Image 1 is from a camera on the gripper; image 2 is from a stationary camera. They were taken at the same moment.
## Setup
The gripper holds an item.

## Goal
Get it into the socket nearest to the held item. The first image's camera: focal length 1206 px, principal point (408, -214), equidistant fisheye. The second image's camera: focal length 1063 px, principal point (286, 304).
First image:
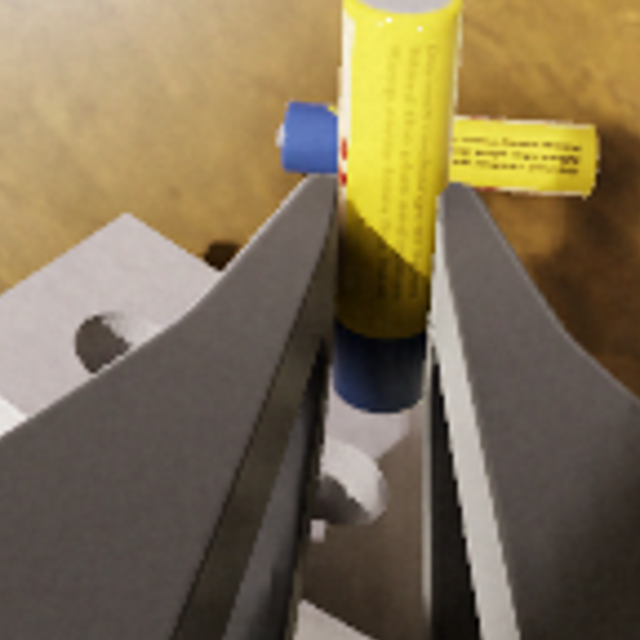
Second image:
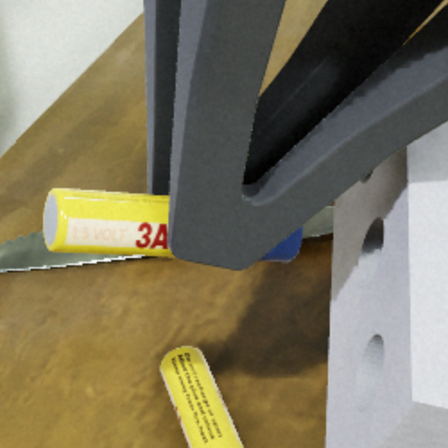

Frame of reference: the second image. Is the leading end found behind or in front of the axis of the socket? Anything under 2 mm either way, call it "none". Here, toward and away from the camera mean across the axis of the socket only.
none
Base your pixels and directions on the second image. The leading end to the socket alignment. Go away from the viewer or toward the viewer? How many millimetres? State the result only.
Toward, 0.1 mm
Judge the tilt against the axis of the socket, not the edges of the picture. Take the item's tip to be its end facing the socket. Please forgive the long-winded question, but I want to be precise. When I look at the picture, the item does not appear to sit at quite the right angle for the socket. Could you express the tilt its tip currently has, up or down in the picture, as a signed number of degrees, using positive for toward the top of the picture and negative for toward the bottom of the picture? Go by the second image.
+9.4°
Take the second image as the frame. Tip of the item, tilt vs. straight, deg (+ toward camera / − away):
-16.8°
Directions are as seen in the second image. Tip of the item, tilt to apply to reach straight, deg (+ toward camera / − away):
16.8°
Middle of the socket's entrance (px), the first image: (330, 479)
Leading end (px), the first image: (381, 391)
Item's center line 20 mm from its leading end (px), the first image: (390, 231)
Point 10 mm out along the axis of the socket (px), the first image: (364, 420)
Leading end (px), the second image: (294, 233)
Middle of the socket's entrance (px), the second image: (370, 252)
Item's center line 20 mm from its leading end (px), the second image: (190, 227)
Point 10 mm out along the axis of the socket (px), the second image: (318, 239)
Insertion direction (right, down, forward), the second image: [0.95, 0.22, 0.21]
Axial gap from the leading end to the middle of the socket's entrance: 14.5 mm
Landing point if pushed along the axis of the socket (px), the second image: (370, 252)
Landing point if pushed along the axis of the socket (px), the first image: (331, 479)
